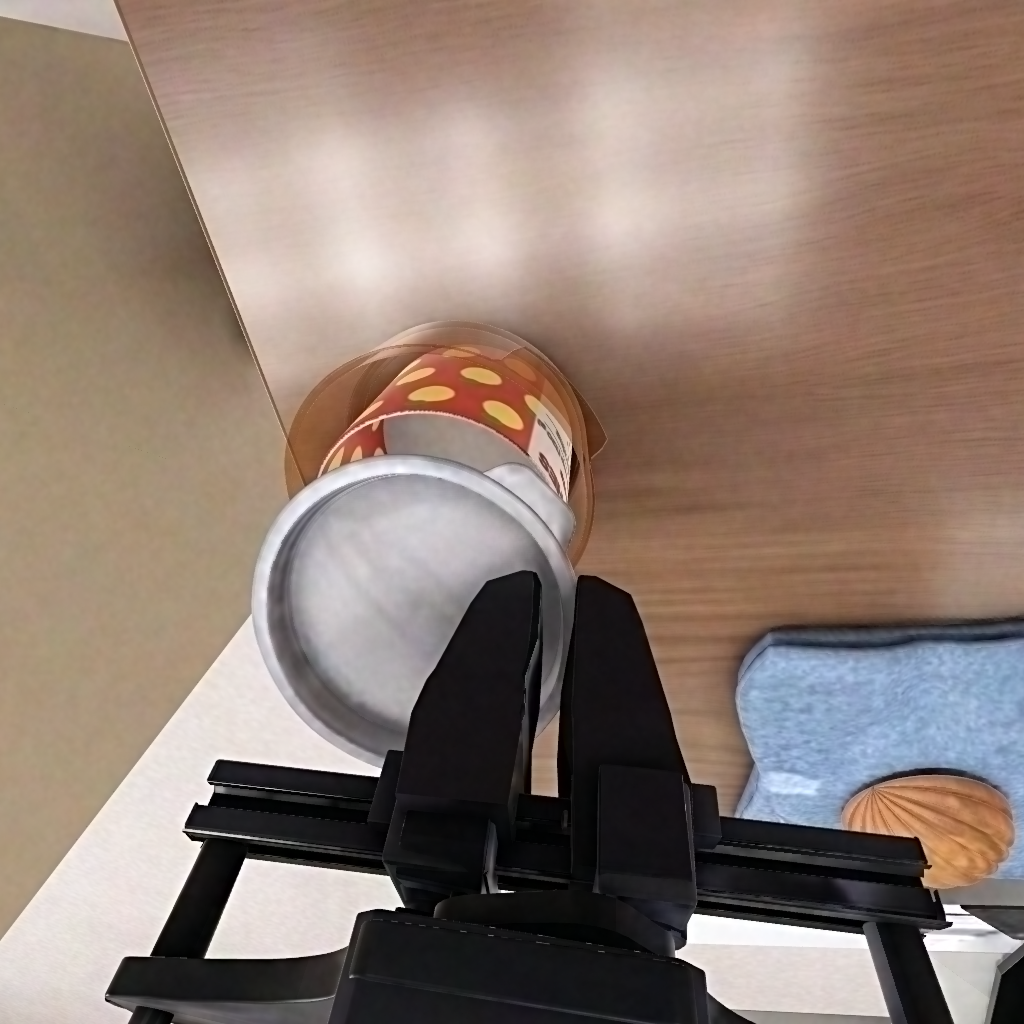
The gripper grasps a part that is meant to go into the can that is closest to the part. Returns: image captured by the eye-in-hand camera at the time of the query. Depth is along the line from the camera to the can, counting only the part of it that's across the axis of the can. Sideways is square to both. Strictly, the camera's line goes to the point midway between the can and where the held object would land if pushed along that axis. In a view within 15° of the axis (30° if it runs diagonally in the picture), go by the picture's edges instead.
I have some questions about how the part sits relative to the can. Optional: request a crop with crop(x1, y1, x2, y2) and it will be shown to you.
crop(230, 320, 700, 790)
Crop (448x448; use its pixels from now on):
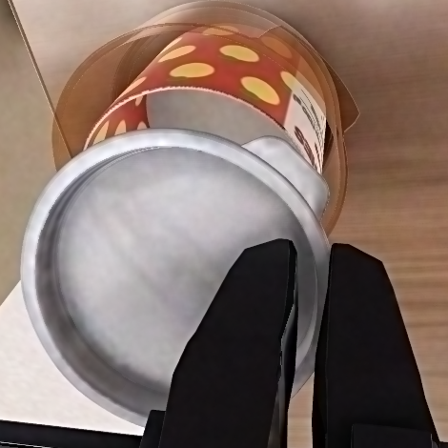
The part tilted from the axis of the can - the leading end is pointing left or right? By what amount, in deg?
7° right
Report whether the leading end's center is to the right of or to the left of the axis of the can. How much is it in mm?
4.3 mm right
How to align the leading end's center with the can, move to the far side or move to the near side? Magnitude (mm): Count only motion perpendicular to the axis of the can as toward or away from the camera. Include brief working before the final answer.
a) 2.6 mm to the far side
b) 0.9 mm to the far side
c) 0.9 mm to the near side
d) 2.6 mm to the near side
Leading end at (185, 276), can at (196, 200)
Gap along the axis ≈ 24.3 mm
Pushed straight in, it lands at (208, 214)
Its miss has a component of 8.4 px to the far side
Scale that way ≈ 3.2 px/mm
Offset = 8.4 / 3.2 = 2.6 mm
Final answer: d
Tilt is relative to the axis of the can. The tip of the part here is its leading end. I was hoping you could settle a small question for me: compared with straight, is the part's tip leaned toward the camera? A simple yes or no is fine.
No
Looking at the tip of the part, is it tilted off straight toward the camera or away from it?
Away
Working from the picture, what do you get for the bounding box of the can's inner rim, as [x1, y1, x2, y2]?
[82, 89, 313, 290]
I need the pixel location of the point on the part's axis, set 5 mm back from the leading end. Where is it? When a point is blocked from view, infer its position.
(178, 285)
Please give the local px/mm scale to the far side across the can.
3.2
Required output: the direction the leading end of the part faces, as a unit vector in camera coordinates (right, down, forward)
[0.12, -0.22, 0.97]
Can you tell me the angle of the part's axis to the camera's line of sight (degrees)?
27
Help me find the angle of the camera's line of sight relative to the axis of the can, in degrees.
35
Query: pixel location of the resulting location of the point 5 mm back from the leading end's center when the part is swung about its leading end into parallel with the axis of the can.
(179, 291)
